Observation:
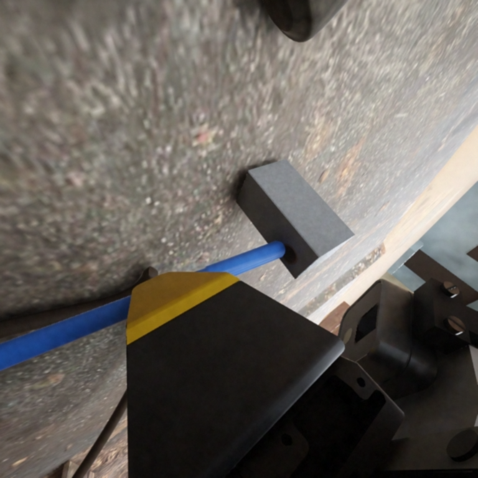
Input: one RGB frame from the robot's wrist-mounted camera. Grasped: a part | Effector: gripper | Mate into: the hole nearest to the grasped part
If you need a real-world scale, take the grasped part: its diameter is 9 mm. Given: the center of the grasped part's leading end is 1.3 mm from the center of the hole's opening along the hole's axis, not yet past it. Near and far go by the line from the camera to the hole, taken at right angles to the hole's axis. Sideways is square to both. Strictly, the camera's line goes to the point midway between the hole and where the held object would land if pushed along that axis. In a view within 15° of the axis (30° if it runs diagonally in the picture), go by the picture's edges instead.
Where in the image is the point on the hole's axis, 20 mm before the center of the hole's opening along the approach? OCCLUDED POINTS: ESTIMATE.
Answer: x=259, y=270
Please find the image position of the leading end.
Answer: x=280, y=248
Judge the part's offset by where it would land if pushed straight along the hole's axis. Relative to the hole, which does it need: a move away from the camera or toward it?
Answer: toward
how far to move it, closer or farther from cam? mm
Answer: closer, 1 mm
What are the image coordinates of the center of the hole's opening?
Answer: x=288, y=254
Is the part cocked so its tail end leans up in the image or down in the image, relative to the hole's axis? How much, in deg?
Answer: Up, 6 degrees
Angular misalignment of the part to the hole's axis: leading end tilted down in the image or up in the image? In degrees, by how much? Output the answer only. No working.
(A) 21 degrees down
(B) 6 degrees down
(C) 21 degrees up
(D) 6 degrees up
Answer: B
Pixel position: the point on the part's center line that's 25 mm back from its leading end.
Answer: x=240, y=263
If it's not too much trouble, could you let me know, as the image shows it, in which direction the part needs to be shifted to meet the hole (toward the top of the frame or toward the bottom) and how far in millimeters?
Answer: Toward the bottom of the frame, 5 mm
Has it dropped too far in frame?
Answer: No
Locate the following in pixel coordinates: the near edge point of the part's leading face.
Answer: x=285, y=245
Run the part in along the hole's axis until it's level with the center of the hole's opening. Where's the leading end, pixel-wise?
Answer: x=282, y=247
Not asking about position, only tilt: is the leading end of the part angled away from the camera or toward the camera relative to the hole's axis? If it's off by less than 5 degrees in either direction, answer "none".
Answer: none
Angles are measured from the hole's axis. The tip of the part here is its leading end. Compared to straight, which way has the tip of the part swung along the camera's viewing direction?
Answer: Toward the camera
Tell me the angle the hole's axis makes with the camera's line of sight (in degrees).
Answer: 52 degrees
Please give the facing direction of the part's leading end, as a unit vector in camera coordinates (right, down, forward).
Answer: [0.85, -0.28, 0.45]
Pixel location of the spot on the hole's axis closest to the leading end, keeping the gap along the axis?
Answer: x=287, y=255
